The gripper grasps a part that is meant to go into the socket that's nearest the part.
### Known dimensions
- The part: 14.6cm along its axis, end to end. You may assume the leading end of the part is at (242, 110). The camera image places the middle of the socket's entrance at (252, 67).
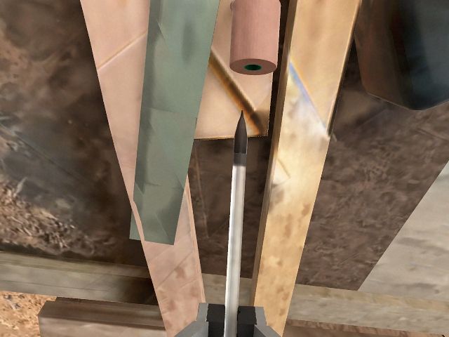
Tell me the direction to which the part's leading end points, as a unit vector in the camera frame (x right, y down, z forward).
[0.06, -1.00, 0.04]
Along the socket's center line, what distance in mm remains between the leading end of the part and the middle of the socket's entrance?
23.3 mm
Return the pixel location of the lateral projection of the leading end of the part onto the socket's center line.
(250, 109)
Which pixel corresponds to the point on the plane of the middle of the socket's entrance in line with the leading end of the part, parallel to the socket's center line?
(244, 69)
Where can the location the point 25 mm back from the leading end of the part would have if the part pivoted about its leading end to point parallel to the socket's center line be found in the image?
(239, 154)
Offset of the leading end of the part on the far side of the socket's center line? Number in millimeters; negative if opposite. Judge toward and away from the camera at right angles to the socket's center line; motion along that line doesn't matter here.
3.4
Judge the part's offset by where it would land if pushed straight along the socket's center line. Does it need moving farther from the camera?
No.
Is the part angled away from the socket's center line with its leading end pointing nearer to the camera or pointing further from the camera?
Further
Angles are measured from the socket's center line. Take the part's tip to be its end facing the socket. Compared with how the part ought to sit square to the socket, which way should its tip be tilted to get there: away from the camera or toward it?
Toward it
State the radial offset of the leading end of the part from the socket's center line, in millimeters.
5.7
